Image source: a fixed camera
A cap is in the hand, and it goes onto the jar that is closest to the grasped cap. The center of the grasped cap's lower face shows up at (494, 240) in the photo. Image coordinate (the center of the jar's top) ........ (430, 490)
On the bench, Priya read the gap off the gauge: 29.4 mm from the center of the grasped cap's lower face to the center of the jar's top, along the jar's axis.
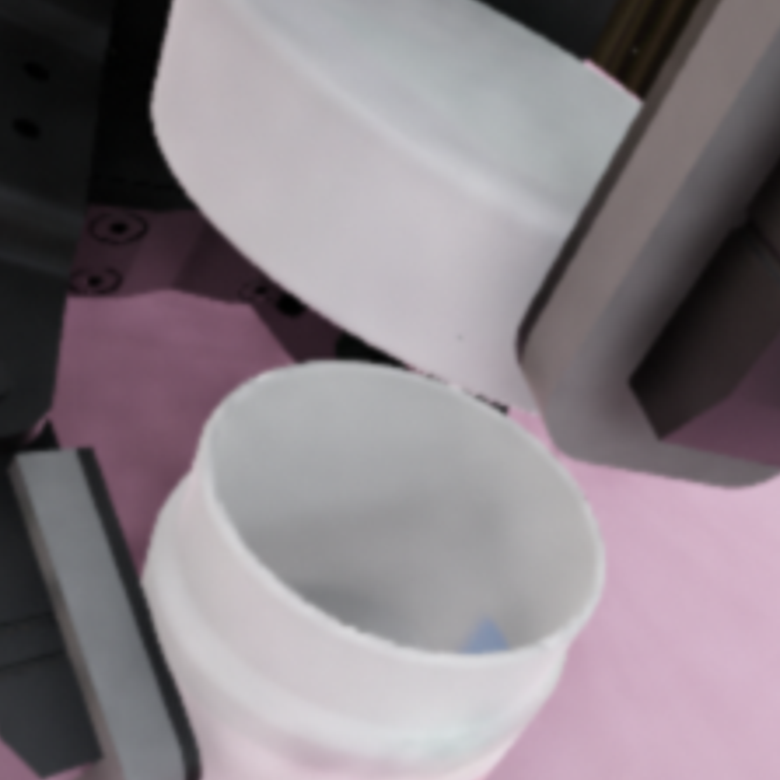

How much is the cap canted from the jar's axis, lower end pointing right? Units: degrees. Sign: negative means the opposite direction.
0
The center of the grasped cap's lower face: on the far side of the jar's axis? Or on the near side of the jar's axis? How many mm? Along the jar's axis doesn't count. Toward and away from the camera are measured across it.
1.2 mm to the far side
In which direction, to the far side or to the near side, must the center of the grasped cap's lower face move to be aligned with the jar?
Near side
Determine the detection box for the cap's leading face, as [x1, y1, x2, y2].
[149, 66, 735, 445]
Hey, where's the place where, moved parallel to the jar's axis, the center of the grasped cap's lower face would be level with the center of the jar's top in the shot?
(389, 464)
